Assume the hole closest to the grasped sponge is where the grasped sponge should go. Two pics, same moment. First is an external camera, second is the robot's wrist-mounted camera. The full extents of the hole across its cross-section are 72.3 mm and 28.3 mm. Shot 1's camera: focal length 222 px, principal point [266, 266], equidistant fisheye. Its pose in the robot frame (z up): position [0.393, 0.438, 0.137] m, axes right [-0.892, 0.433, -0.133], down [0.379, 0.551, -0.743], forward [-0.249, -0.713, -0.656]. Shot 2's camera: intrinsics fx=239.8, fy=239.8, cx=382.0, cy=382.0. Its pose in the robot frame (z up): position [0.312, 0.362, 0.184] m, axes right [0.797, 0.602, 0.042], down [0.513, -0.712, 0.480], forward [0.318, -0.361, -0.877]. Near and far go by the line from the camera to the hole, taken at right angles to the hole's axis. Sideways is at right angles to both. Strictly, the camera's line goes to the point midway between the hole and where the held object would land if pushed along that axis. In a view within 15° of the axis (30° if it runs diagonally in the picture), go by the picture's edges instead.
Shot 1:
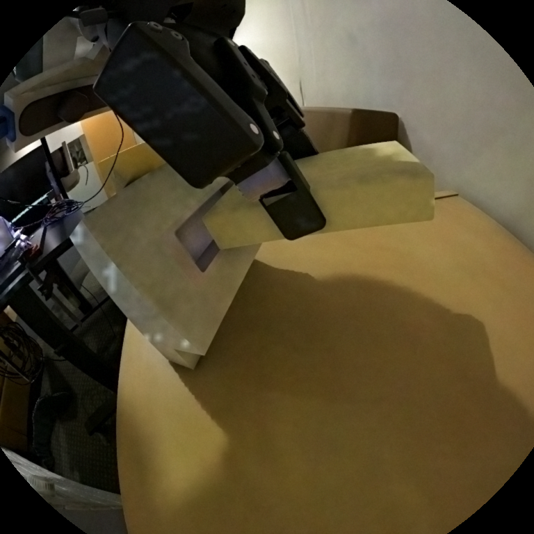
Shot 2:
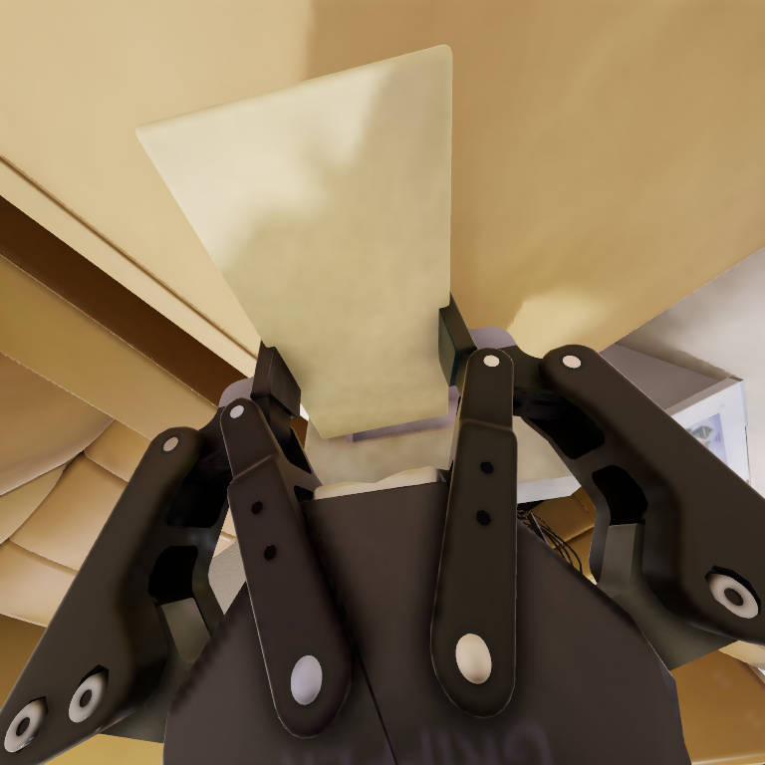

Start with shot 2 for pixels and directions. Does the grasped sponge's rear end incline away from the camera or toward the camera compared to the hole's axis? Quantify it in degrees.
Away, 3°
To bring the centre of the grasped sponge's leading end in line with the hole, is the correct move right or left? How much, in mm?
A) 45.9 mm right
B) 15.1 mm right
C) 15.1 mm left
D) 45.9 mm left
B
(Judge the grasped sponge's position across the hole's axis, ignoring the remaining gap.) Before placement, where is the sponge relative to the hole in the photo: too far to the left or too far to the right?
It's too far to the left.
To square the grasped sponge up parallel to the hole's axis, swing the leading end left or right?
Left
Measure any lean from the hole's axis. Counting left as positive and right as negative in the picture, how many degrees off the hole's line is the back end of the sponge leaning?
2°
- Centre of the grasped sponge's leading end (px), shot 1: [232, 206]
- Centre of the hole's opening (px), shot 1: [219, 217]
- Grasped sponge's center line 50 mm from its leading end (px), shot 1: [304, 189]
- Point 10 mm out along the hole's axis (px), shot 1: [231, 213]
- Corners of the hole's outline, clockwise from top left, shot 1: [173, 232], [232, 177], [249, 209], [203, 274]
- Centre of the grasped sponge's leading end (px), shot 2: [382, 411]
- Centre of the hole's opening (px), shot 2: [410, 410]
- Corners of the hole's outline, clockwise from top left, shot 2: [346, 401], [466, 381], [485, 420], [345, 443]
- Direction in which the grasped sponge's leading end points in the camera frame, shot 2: [0.18, 0.72, 0.67]
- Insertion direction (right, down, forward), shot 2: [0.15, 0.68, 0.72]
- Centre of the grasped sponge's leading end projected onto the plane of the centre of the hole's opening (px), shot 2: [383, 413]
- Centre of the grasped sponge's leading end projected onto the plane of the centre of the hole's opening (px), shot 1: [230, 207]
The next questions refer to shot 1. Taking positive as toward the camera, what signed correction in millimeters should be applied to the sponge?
+14.6 mm
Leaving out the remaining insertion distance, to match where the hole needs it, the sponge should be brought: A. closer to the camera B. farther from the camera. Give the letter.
A
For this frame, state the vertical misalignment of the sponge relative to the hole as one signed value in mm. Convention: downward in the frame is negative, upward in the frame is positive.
+4.2 mm
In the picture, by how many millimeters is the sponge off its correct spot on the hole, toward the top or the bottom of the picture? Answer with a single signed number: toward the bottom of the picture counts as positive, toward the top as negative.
-4.2 mm
